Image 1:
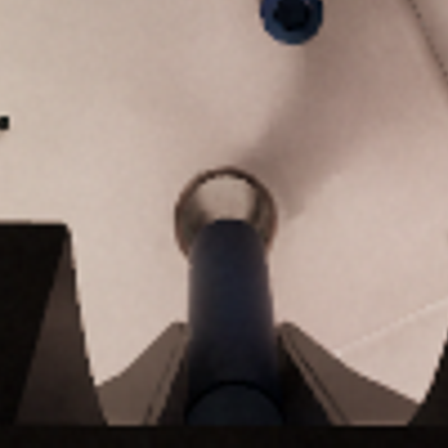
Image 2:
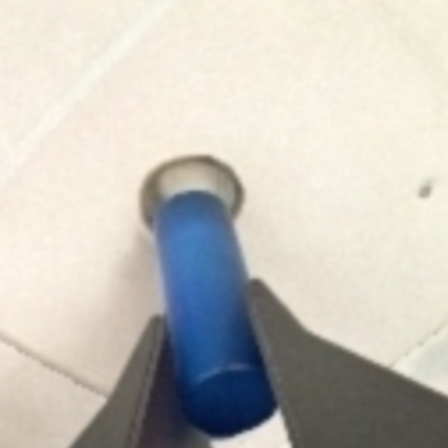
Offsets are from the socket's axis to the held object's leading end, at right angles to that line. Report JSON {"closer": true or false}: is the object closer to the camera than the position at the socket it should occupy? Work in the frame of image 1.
{"closer": false}
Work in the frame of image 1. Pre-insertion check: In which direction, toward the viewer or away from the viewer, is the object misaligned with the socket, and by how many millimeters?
Away from the viewer, 1.9 mm
